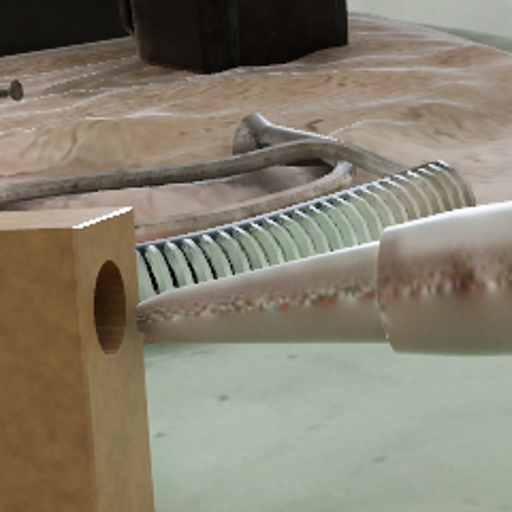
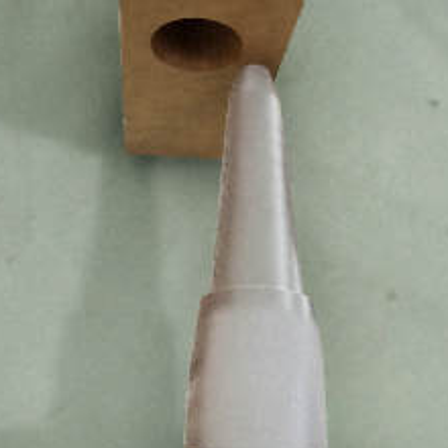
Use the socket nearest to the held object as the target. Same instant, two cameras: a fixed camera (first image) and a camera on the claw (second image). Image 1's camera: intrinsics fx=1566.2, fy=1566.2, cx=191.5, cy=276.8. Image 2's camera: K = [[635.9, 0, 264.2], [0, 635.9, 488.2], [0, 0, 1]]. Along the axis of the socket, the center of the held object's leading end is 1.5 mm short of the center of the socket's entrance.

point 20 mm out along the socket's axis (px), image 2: [202, 189]
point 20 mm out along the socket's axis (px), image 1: [257, 304]
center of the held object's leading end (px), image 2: [253, 74]
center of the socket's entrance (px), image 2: [197, 46]

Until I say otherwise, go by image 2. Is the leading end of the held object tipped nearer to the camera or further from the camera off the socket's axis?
further

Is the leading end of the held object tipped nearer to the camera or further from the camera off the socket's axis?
further
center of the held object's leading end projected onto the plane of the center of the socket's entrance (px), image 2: [253, 64]
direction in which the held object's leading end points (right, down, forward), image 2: [-0.01, -1.00, 0.02]
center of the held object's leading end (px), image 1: [142, 320]
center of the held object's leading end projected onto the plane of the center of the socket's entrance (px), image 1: [132, 320]

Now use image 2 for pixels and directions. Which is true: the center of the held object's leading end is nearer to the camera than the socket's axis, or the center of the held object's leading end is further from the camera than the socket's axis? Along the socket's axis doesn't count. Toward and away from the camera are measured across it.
further

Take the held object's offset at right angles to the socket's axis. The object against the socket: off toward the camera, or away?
away
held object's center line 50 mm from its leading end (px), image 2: [255, 401]
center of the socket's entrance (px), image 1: [110, 308]

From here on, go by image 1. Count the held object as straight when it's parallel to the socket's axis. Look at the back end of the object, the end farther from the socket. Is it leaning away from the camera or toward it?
Toward it

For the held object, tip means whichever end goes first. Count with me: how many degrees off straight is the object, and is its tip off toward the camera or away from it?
3.6 degrees, away from the camera.

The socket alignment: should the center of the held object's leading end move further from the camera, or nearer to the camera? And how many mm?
nearer, 9.2 mm
